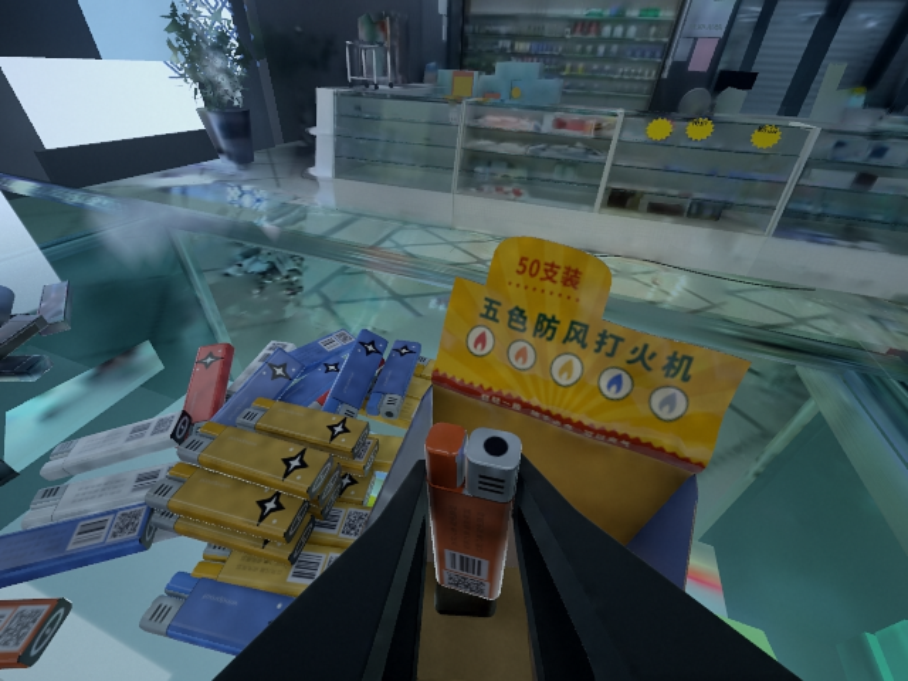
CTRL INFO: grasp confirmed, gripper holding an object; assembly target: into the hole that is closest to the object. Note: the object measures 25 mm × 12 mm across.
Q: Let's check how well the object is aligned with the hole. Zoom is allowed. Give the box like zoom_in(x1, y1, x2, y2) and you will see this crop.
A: zoom_in(370, 440, 600, 670)
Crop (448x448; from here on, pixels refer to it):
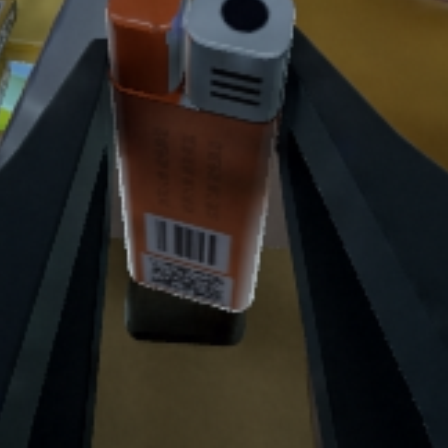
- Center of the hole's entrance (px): (185, 307)
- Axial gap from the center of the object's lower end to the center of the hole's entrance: 21.4 mm

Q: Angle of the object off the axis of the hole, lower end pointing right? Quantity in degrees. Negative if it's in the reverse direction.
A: 4

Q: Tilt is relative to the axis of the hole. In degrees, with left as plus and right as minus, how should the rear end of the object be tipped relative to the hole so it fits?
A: -4°
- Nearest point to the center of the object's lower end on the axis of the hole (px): (192, 267)

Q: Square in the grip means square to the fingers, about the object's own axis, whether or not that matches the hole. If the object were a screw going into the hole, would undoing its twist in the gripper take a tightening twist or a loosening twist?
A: It would take a loosening twist of 15 degrees.

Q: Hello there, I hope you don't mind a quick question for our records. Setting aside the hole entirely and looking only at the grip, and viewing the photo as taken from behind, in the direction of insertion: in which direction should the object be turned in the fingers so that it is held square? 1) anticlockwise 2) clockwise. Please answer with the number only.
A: 1
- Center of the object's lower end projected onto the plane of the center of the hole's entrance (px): (186, 306)

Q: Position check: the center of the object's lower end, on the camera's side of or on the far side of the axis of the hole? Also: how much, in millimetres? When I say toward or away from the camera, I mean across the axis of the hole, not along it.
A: Far side, 0.3 mm

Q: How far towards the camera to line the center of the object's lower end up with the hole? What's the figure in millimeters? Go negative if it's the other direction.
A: 0.3
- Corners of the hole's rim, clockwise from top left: (127, 270), (243, 277), (246, 347), (123, 339)
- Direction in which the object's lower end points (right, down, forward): [0.02, 0.80, 0.60]
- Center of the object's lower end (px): (193, 265)
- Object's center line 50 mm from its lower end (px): (196, 132)

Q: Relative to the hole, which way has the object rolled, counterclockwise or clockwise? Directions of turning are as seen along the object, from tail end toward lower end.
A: Clockwise

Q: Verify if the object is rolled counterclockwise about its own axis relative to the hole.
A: No
